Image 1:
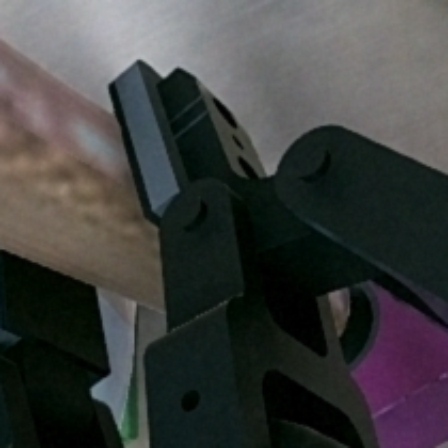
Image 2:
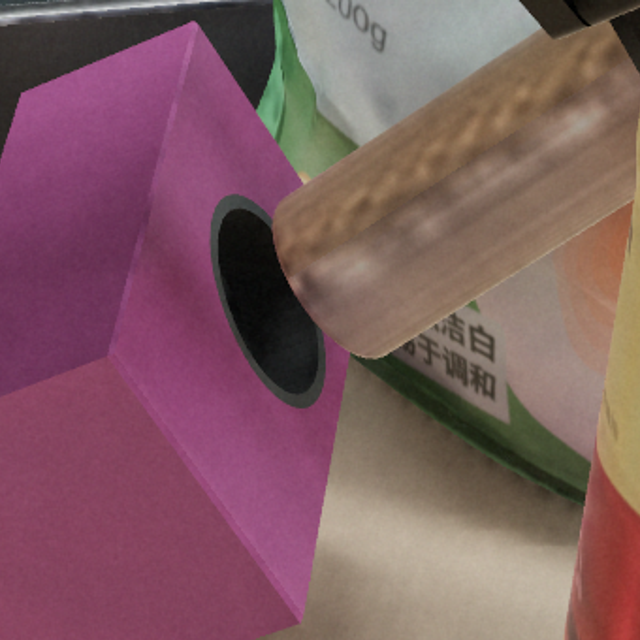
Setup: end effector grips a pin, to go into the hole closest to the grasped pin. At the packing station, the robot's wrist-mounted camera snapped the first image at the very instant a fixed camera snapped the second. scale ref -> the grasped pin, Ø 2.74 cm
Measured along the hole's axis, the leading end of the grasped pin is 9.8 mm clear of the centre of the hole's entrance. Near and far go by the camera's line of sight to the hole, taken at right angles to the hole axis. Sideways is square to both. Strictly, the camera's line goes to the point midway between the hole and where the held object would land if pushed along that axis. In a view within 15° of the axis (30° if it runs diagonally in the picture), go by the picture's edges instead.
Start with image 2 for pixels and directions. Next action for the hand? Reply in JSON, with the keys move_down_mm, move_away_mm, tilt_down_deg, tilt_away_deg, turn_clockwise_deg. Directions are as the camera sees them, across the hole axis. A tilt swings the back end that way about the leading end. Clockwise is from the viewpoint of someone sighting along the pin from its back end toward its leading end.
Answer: {"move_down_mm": -0.3, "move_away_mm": -0.4, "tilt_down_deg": 11, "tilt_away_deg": 3, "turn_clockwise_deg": 0}
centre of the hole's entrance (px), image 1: (321, 327)
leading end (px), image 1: (302, 310)
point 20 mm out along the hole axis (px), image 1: (283, 293)
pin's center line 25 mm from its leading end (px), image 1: (251, 282)
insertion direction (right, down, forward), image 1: [0.46, 0.44, 0.77]
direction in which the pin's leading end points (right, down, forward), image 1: [0.45, 0.26, 0.86]
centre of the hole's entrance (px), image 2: (269, 301)
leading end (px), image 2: (328, 280)
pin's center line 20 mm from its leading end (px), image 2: (434, 212)
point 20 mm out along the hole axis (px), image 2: (387, 256)
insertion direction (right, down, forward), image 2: [-0.86, 0.32, 0.39]
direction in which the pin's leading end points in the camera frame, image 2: [-0.76, 0.48, 0.43]
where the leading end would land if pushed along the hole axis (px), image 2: (270, 302)
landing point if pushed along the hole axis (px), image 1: (320, 326)
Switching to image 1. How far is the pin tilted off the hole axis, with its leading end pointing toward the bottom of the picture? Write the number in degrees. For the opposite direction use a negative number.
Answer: -7
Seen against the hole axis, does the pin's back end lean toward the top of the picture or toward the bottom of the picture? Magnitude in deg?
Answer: 7 deg down
